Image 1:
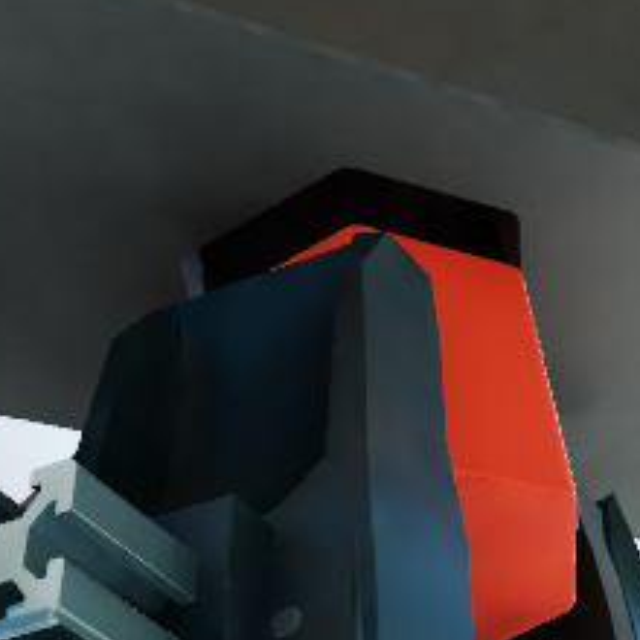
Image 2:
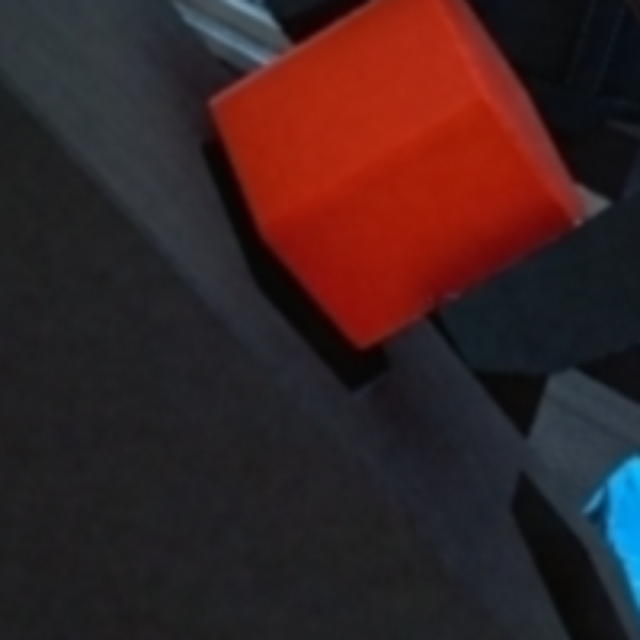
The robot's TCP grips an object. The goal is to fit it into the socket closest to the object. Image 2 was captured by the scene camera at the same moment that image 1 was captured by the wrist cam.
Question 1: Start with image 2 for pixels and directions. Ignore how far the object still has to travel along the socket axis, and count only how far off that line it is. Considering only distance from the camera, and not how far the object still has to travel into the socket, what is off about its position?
It is too far from the camera
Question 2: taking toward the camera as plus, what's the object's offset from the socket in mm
-2.2 mm
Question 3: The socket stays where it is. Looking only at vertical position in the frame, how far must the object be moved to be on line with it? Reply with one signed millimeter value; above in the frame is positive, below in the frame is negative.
-3.8 mm
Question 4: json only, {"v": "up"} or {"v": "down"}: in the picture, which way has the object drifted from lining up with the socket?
{"v": "up"}
